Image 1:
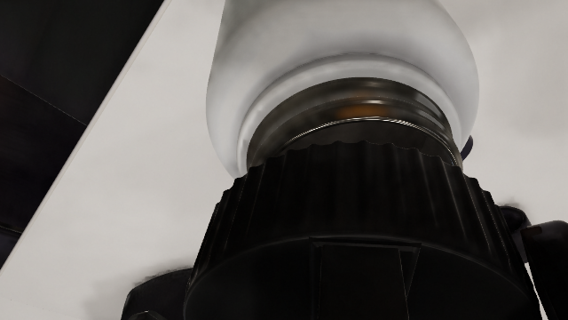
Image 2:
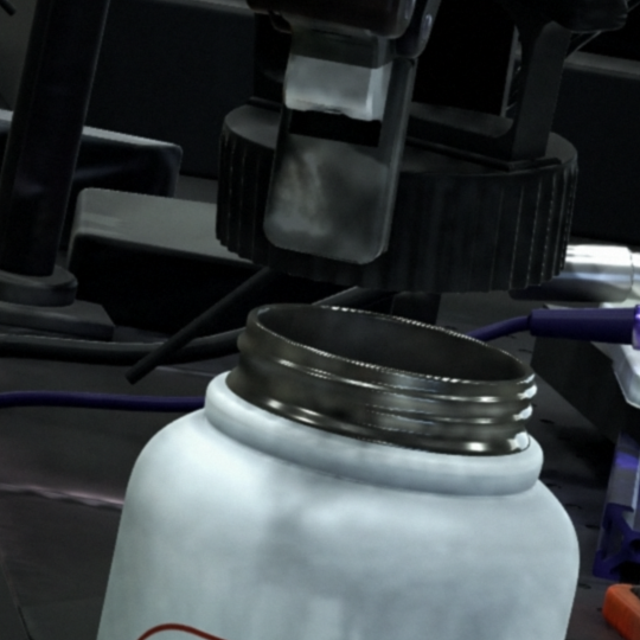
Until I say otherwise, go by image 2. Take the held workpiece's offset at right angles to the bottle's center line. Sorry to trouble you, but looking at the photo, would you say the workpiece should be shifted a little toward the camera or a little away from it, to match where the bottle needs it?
away
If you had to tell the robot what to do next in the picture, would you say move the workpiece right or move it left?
I'd say move it right.
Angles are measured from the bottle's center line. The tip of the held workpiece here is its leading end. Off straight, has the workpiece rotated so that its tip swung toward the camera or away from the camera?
Away from the camera
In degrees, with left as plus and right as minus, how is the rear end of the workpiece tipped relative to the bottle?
+6°
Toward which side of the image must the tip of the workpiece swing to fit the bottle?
Left
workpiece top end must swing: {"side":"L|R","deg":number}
{"side":"R","deg":6}
